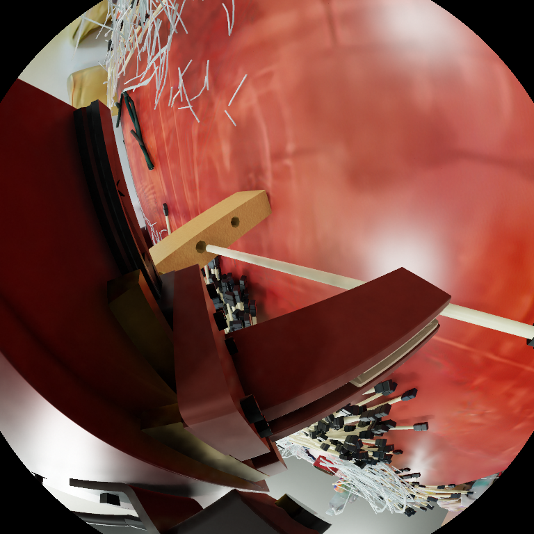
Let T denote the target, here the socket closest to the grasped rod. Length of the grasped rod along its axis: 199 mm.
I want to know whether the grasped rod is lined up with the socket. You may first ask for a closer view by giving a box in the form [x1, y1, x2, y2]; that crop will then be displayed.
[160, 190, 260, 290]
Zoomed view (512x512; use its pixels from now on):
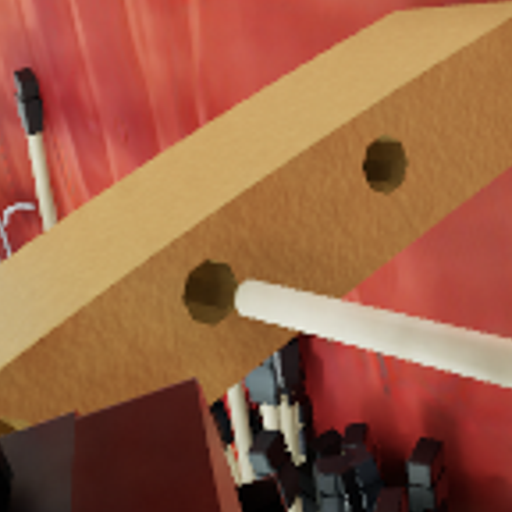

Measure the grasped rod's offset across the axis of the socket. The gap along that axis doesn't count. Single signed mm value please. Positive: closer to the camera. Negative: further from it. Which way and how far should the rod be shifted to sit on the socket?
1.5

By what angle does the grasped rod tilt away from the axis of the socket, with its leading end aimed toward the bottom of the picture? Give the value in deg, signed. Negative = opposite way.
-1
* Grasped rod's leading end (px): [250, 298]
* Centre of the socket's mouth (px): [211, 292]
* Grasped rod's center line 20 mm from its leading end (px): [343, 321]
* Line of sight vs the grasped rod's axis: 35°
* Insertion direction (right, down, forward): [-0.76, -0.18, 0.63]
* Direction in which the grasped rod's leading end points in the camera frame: [-0.75, -0.20, 0.63]

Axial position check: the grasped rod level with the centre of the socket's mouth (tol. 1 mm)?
No
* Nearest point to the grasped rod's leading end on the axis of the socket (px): [240, 298]
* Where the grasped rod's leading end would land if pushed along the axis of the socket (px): [220, 291]
